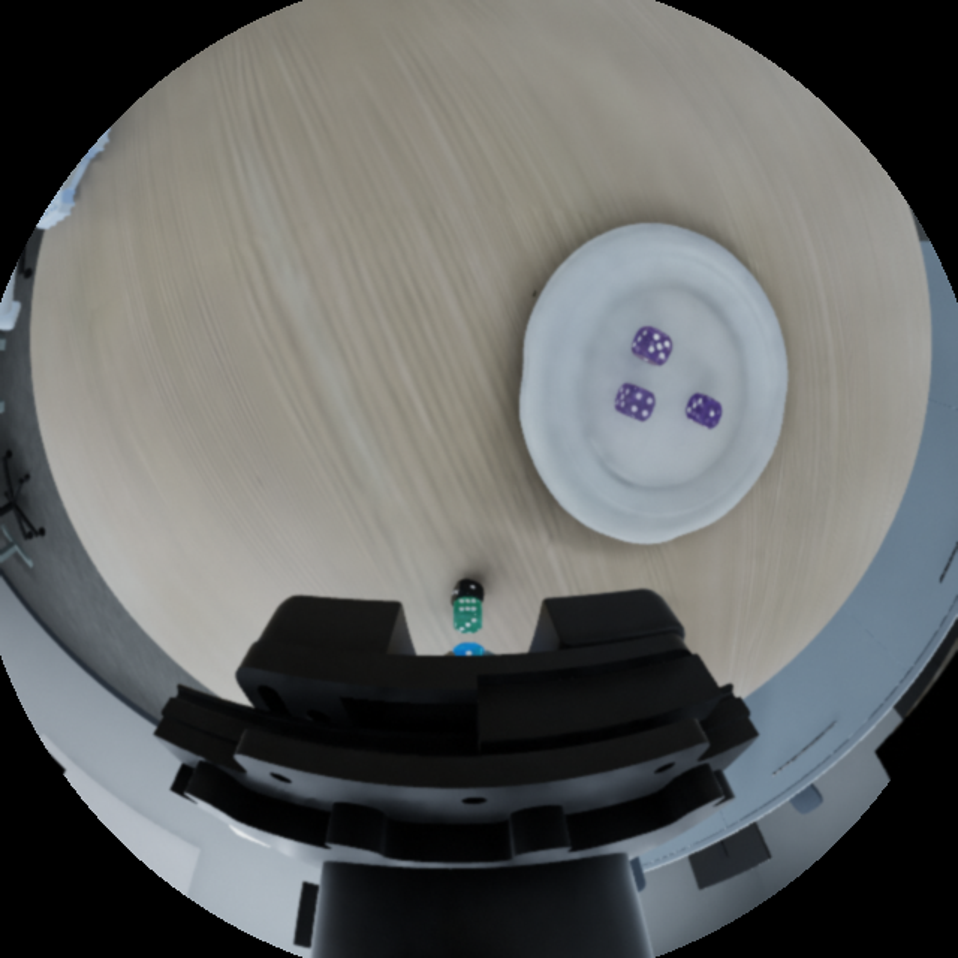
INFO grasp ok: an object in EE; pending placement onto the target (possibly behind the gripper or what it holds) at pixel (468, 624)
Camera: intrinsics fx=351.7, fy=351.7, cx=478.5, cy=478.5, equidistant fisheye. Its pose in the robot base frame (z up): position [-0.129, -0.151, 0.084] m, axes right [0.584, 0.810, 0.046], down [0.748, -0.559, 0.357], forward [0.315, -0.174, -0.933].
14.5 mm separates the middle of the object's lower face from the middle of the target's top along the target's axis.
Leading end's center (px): (468, 651)
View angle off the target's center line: 45 deg
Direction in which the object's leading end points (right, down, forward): [-0.04, -0.37, 0.93]
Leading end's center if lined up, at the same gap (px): (468, 646)
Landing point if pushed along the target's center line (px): (467, 629)
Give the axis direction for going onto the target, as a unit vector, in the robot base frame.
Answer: [0.00, 0.00, -1.00]
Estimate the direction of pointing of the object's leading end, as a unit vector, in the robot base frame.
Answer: [-0.01, 0.01, -1.00]
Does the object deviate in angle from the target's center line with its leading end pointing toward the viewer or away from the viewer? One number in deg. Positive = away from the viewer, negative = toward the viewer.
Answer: -1
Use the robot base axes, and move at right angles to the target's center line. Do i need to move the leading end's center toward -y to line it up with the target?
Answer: No
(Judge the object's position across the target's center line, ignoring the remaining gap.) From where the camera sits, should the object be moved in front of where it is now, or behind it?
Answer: in front
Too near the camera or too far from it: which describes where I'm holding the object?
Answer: Too far from it.
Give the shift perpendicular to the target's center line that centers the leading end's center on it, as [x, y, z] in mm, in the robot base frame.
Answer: [-2.7, 2.1, 0.0]
